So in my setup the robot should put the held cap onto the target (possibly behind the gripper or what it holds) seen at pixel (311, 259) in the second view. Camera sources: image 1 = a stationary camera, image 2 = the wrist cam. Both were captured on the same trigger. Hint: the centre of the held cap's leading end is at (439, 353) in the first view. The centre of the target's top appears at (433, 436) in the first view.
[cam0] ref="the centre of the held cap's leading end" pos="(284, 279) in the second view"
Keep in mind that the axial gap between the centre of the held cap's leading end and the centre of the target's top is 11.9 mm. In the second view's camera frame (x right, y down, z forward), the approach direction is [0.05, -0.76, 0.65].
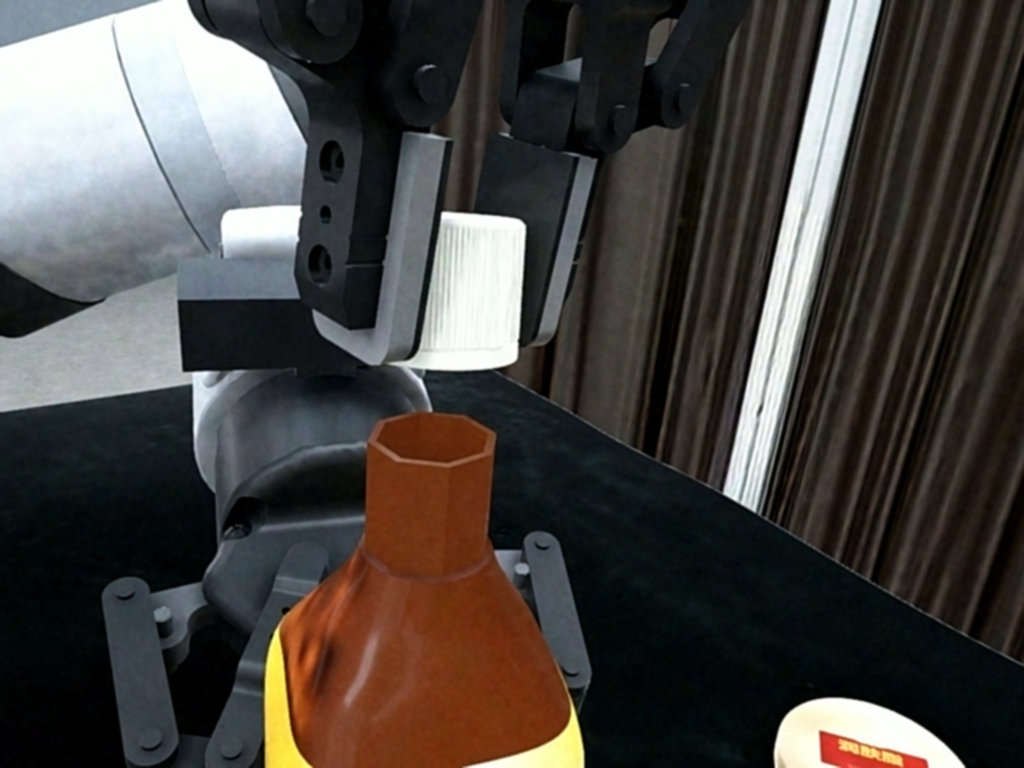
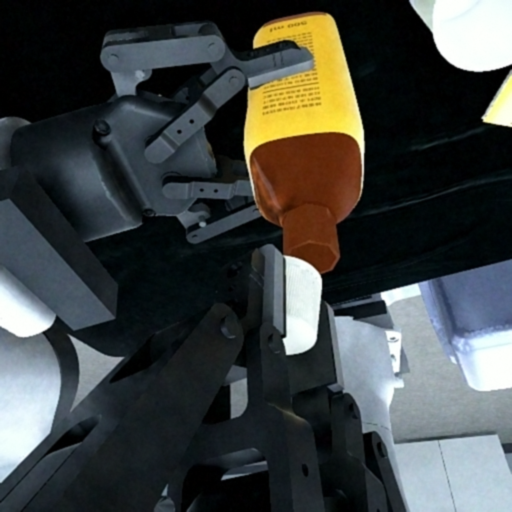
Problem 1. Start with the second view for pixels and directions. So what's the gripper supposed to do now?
Tilt the held cap's rear end 8 degrees right, pivoting on its leading end. Shift the held cap 10.9 mm right and 2.2 mm to the far side. Then push it straight on.
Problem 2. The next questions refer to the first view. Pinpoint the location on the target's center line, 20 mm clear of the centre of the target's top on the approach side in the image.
(439, 330)
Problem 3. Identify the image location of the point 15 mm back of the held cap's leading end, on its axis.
(442, 272)
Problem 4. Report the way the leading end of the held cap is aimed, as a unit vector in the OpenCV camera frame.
[-0.07, 0.97, 0.23]
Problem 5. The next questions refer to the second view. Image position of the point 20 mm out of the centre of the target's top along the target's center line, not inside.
(313, 299)
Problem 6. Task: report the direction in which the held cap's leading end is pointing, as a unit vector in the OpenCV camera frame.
[0.19, -0.74, 0.64]
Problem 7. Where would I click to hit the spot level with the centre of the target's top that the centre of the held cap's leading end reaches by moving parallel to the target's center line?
(284, 256)
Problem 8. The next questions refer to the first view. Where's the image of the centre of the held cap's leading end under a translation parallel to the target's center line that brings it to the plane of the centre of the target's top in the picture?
(435, 411)
